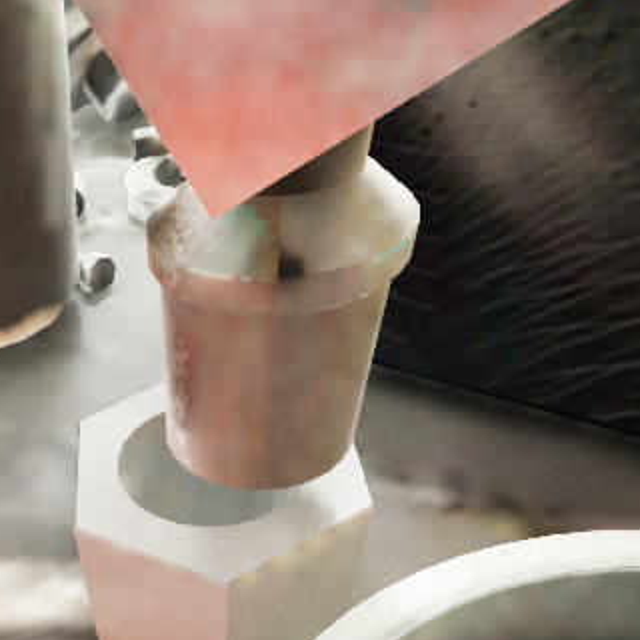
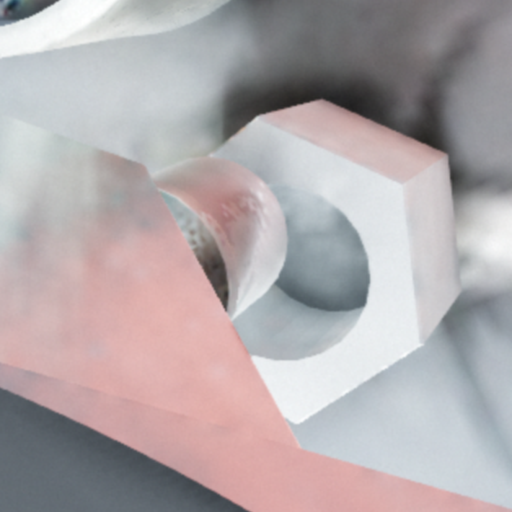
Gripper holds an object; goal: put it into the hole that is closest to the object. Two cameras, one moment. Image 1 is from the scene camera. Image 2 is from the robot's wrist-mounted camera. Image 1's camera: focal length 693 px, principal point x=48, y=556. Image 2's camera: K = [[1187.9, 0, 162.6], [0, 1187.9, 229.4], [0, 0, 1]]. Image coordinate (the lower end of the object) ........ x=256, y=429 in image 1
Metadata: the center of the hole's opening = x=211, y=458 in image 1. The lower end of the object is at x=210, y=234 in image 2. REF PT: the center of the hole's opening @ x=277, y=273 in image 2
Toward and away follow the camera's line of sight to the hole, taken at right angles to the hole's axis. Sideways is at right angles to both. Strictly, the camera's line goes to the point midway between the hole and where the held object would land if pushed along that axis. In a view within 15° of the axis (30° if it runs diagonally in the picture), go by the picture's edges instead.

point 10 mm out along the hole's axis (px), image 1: x=211, y=396
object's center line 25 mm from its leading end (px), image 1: x=278, y=193
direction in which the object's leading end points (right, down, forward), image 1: [0.15, 0.65, 0.74]
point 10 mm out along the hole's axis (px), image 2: x=252, y=289
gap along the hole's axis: 10.7 mm
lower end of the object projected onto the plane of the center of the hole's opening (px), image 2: x=238, y=220
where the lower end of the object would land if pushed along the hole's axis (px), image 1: x=252, y=496
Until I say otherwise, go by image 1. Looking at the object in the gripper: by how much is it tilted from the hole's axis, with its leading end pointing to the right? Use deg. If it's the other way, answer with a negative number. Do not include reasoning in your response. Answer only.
-1
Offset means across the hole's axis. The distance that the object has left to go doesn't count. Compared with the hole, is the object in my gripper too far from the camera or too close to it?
It's too close to the camera.
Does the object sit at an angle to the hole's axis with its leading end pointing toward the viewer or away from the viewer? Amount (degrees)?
toward, 2°
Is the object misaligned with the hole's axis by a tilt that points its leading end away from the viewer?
no
